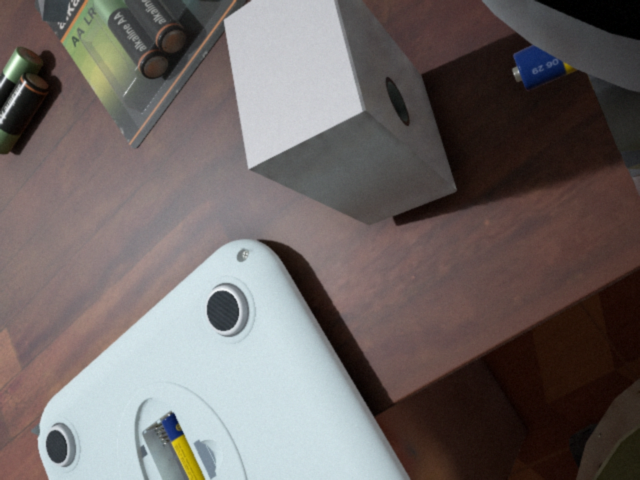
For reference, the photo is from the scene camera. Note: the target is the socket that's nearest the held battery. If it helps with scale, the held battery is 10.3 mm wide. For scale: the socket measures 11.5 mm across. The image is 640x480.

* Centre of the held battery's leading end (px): [514, 75]
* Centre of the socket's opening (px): [397, 101]
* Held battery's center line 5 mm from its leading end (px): [534, 66]
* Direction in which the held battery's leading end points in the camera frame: [-0.84, 0.32, 0.43]
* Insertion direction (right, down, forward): [-0.83, 0.33, 0.45]
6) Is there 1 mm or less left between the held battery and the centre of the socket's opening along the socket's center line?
No
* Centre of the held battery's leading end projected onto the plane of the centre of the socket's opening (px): [414, 122]
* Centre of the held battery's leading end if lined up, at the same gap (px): [502, 49]
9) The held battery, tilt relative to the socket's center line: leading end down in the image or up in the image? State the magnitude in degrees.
Up, 0.9°
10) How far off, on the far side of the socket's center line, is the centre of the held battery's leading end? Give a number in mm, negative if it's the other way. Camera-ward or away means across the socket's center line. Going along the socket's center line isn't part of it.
+8
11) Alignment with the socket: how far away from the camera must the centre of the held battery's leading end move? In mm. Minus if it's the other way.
-8
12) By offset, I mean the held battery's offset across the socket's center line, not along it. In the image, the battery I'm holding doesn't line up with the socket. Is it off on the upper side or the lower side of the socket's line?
lower
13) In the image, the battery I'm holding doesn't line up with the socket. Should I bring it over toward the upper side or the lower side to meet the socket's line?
upper
